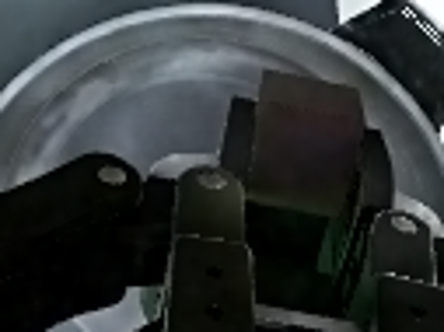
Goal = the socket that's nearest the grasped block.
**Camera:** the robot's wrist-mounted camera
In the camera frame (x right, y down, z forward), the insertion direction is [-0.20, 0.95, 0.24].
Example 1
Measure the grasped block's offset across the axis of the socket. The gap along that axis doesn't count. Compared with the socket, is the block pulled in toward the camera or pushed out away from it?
Pushed out

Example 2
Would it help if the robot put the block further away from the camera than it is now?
No

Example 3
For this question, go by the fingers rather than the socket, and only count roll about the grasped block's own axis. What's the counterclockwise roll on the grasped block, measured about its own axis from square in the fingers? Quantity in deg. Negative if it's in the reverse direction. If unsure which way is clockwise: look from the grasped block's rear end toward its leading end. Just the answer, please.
-1

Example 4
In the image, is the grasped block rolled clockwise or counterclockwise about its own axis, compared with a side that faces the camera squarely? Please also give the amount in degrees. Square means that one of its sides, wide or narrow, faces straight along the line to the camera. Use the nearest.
4° counterclockwise

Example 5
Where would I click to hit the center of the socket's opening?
[278, 235]

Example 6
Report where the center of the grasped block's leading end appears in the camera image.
[290, 185]

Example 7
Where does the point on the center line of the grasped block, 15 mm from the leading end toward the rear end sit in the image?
[302, 131]

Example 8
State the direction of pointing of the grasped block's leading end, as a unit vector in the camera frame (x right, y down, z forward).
[-0.21, 0.96, 0.18]

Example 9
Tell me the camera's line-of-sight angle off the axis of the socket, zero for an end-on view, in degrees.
57

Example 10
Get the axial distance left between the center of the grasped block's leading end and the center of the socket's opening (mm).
8

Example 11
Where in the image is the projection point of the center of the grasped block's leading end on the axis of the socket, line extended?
[285, 208]

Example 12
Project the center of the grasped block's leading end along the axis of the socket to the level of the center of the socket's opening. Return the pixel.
[284, 211]

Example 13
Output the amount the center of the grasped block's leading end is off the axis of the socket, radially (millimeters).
12
